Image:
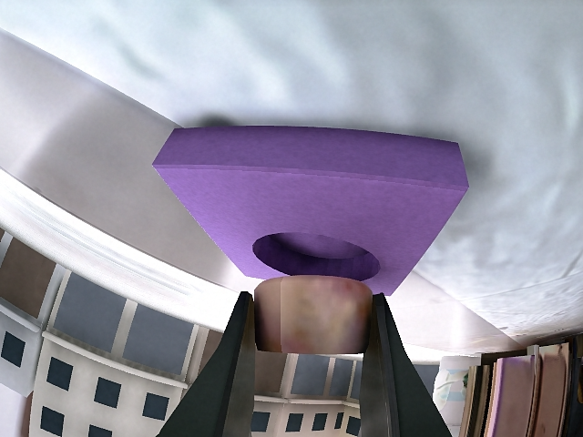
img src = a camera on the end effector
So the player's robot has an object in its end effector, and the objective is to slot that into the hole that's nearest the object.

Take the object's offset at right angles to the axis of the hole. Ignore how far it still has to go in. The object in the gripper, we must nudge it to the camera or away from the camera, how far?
To the camera, 10.5 mm.
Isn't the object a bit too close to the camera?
No
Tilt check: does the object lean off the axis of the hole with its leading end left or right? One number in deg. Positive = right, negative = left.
-8.3
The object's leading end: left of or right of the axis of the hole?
right
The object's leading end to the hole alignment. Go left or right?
left
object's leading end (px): (313, 290)
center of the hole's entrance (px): (315, 263)
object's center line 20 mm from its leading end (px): (312, 332)
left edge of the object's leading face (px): (256, 287)
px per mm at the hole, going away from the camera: 0.8
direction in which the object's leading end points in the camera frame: [0.05, -0.88, 0.47]
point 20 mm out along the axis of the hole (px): (307, 306)
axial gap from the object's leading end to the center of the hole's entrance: 9.9 mm
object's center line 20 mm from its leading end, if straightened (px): (305, 331)
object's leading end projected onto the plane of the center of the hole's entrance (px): (316, 270)
